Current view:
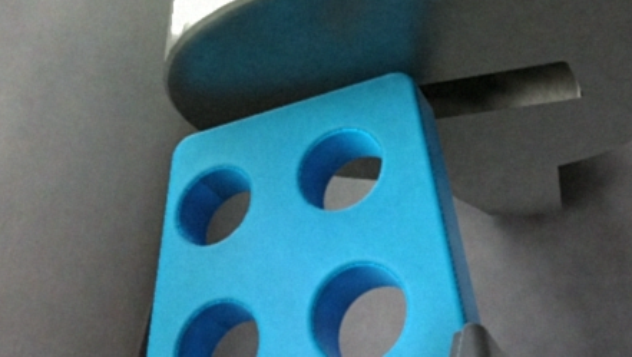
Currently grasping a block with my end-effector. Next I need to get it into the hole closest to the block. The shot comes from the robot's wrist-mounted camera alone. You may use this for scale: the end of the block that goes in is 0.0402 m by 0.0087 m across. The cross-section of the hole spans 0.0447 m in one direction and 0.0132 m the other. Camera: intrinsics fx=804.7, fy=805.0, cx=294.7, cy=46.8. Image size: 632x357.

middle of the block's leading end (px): [296, 117]
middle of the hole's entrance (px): [422, 103]
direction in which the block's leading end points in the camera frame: [-0.05, -0.77, 0.64]
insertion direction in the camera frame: [0.04, -0.89, 0.45]
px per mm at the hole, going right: 6.7
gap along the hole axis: 0.3 cm
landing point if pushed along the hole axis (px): [297, 99]
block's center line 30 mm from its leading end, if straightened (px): [288, 327]
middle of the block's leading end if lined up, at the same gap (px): [423, 121]

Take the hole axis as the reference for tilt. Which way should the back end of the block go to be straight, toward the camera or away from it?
Away from the camera, by 13°.

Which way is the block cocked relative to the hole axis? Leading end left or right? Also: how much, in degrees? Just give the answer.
left, 5°

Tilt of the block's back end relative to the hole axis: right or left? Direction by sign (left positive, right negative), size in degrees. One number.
-5
